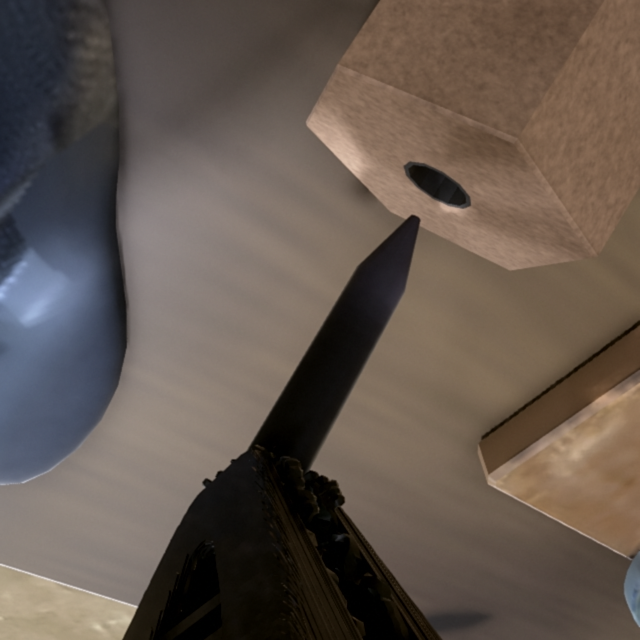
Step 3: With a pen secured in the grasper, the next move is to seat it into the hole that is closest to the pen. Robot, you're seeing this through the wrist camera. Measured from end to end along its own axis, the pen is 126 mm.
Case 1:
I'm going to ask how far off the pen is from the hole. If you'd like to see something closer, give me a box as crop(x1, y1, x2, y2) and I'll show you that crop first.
crop(280, 120, 570, 410)
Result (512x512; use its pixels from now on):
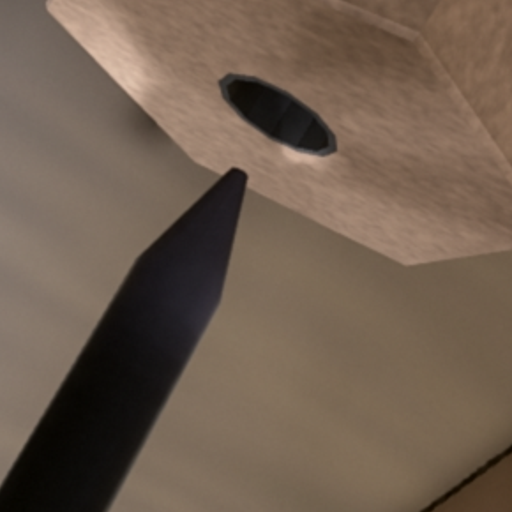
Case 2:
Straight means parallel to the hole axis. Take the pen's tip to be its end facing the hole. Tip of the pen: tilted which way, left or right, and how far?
2.7° to the left
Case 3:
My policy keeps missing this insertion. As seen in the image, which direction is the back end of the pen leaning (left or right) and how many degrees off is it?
Right, 2.7 degrees
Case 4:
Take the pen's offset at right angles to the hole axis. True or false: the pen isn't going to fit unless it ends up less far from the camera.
True
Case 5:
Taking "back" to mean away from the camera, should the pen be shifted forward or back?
forward
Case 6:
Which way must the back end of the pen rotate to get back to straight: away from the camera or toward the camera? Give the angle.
Away from the camera, 8.0°
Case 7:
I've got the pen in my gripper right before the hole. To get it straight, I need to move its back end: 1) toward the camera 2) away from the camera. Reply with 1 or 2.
2
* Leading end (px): [239, 173]
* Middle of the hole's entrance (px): [277, 116]
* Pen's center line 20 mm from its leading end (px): [140, 346]
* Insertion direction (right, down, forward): [0.54, -0.84, 0.10]
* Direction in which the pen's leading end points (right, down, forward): [0.49, -0.84, 0.23]
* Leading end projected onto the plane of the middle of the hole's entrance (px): [270, 123]
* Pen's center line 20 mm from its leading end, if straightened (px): [128, 346]
